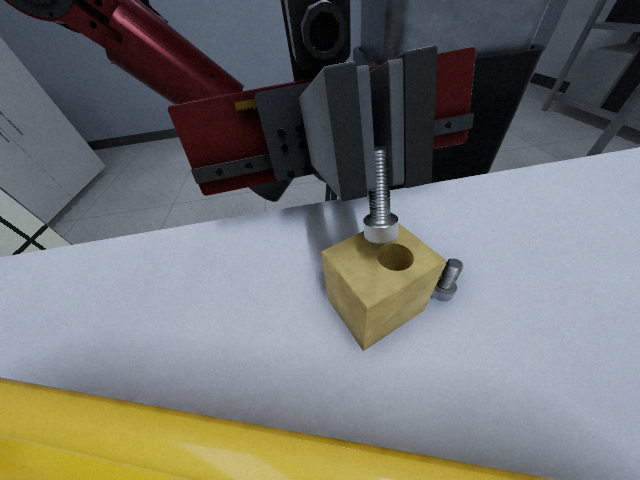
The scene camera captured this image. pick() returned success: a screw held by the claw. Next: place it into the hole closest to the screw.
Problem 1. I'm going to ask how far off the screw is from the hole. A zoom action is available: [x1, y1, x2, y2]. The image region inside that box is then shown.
[260, 100, 440, 280]
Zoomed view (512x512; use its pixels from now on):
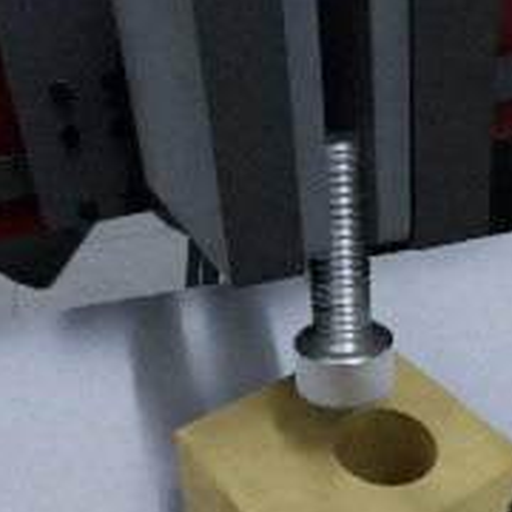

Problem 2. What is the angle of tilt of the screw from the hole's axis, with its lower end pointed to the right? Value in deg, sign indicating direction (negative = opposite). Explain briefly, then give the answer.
Lower end at [344, 386]
20 mm back along its center line: [337, 204]
If it were straight, that would be at [363, 225]
The difference has a component of 31.0 px to the left
At about 11.34 px/mm, that's 31.0 / 11.34 = 2.7 mm
Its top leans asin(2.7 / 20) = 8° that way, so its lower end points to the right
Final answer: 8

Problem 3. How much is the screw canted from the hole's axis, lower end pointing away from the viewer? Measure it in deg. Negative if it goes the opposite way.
-12
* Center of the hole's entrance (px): [383, 445]
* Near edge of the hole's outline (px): [378, 485]
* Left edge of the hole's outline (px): [332, 436]
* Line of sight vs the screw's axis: 58 degrees
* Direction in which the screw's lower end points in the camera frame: [0.16, 0.84, 0.52]

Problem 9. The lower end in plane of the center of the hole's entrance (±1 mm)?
No
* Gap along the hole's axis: 9.8 mm
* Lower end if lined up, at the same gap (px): [395, 386]
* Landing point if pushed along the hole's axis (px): [337, 444]
